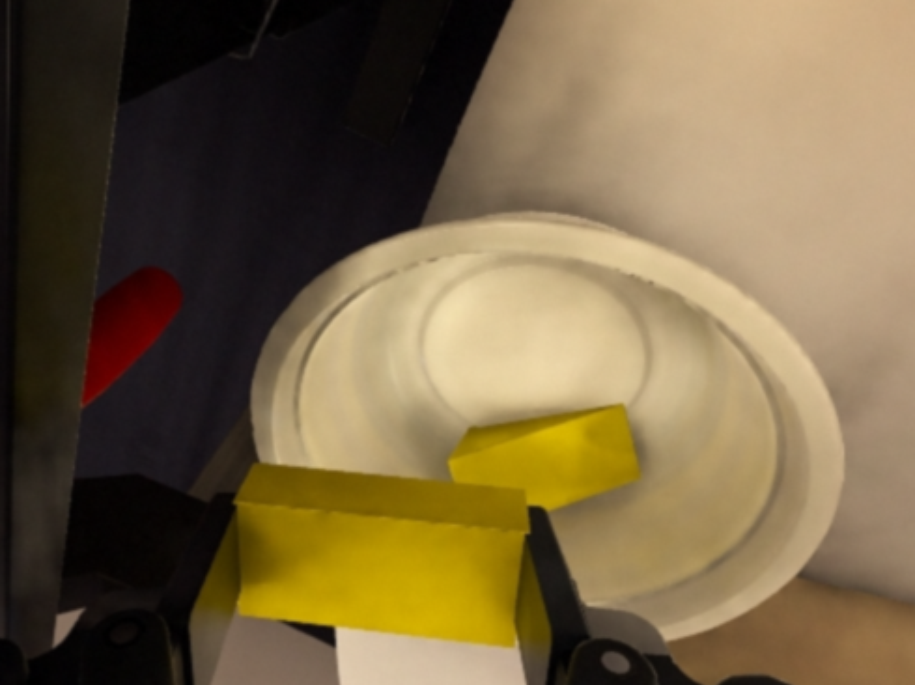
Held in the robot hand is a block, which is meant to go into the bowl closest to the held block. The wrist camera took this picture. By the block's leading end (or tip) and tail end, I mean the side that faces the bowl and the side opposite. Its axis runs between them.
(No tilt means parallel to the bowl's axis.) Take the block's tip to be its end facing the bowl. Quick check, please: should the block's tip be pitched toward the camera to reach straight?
Yes

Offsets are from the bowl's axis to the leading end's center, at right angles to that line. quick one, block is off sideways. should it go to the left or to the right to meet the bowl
to the right

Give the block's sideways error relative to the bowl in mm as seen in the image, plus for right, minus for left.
-28 mm

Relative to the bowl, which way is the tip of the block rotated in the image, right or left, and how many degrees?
Left, 6 degrees

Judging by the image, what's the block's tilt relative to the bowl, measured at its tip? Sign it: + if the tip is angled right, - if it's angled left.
-6°

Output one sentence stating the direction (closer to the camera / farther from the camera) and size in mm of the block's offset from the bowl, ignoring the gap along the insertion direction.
The block is 12 mm closer to the camera.

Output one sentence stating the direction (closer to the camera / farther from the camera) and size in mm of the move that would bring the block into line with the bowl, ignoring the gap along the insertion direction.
Move it 12 mm farther from the camera.
